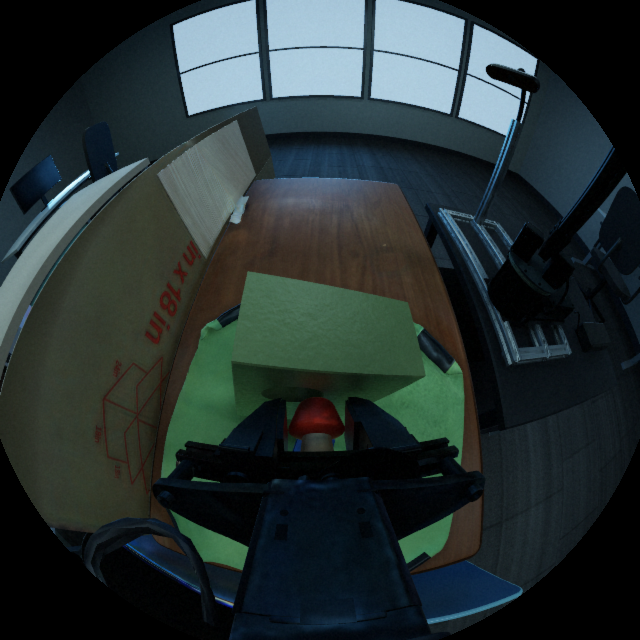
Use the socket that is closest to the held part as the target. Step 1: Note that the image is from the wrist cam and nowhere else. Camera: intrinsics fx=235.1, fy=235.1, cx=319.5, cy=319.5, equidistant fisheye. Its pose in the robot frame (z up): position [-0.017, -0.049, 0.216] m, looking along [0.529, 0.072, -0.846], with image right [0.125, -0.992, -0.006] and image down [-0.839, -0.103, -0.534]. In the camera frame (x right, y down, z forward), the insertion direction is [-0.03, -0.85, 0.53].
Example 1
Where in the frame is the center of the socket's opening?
[292, 395]
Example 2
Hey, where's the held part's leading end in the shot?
[315, 401]
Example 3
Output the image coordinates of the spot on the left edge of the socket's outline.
[261, 394]
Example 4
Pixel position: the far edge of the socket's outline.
[293, 402]
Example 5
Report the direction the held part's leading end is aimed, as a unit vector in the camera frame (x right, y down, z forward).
[-0.03, -0.68, 0.73]
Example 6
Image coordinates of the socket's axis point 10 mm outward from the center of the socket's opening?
[292, 414]
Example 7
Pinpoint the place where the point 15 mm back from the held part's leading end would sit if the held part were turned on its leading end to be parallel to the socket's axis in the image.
[316, 431]
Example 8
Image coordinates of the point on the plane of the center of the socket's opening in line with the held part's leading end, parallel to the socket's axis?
[315, 395]
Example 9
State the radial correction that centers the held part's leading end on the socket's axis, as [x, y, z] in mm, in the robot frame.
[-1.8, 11.4, 0.1]
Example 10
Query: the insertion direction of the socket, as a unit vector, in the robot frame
[0.99, 0.15, 0.00]
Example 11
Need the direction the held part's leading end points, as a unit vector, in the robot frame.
[0.96, 0.15, -0.25]
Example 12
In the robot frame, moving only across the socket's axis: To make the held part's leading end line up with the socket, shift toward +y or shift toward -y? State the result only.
+y
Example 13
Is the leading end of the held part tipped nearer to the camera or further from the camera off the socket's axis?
Further
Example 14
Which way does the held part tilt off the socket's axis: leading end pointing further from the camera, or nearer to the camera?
Further
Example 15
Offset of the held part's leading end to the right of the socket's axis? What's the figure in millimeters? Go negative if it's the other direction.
+12
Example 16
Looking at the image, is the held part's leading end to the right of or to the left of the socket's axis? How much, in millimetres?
12 mm right
